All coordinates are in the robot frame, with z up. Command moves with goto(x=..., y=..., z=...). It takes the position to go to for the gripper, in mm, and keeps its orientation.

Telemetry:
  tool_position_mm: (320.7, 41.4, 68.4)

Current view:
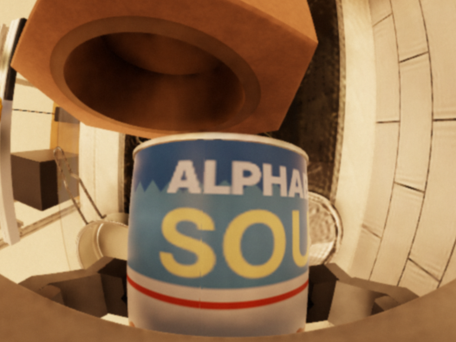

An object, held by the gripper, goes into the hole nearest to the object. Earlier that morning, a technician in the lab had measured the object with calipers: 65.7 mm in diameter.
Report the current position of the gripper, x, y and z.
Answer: (320.7, 41.4, 68.4)
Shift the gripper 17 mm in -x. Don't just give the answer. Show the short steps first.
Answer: Now at (320.7, 41.4, 68.4)
Move by (-17.0, 0.0, 0.0)
x: 320.7 - 17.0 = 303.7
y: 41.4 + 0.0 = 41.4
z: 68.4 + 0.0 = 68.4
Answer: goto(x=303.7, y=41.4, z=68.4)
